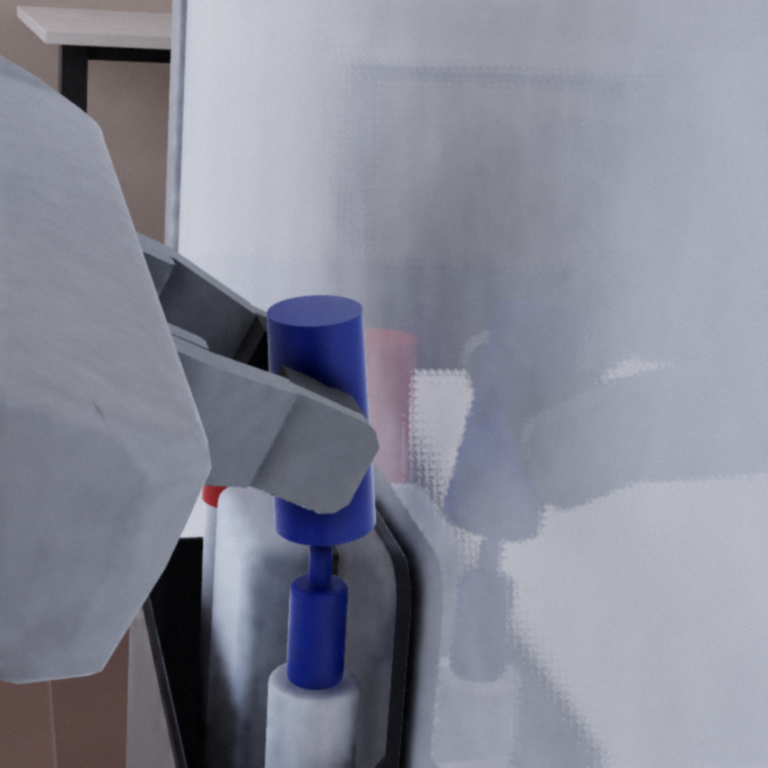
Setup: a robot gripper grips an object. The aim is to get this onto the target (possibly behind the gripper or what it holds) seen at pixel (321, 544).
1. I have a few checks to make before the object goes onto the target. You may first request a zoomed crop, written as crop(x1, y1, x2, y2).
crop(250, 430, 410, 590)
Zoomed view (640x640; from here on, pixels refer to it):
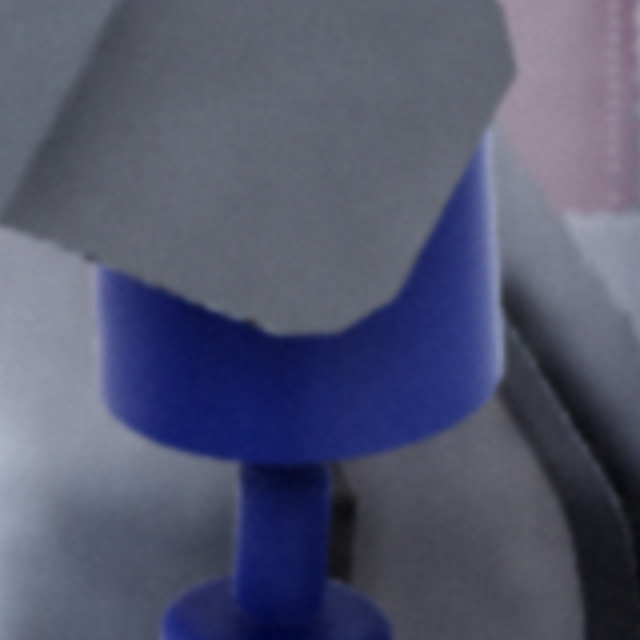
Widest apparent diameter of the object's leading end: 406 px
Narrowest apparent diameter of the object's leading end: 181 px
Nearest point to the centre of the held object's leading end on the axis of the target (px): (291, 372)
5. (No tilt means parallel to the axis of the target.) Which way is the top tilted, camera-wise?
Toward the camera.
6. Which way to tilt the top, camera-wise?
Away from the camera.
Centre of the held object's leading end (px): (300, 369)
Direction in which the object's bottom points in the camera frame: [0.03, 0.93, 0.37]
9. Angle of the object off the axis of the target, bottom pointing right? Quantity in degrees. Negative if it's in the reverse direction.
6
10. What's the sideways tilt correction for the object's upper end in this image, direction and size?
Right, 6°
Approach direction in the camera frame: [-0.07, 0.96, 0.28]
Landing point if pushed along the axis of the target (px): (294, 453)
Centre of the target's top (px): (286, 456)
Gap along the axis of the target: 4.2 mm
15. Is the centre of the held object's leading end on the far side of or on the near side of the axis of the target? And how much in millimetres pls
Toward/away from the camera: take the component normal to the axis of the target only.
Far side, 0.4 mm
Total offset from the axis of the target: 0.6 mm
